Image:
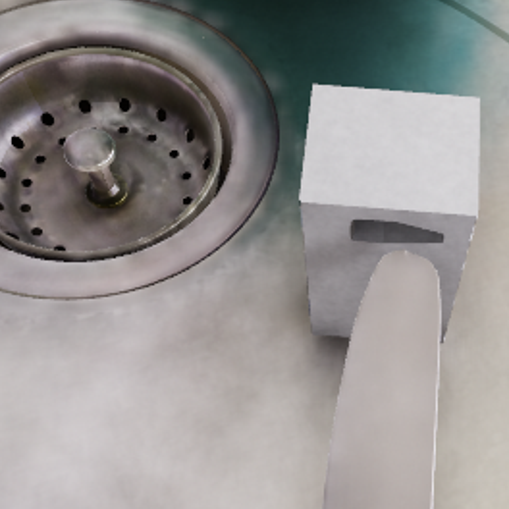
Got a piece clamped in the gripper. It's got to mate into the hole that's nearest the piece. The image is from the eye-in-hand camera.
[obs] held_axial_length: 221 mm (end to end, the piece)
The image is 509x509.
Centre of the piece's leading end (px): (406, 250)
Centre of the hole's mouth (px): (397, 233)
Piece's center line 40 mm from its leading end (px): (393, 438)
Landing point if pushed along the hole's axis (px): (407, 219)
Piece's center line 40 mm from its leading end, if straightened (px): (395, 438)
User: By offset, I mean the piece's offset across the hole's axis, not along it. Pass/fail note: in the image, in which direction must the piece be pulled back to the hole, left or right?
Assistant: Left
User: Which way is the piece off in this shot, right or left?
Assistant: It's off to the right.
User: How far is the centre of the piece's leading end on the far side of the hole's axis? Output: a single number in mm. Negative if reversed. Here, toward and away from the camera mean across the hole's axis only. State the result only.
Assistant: -4.4
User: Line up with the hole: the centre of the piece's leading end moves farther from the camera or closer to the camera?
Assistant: Farther
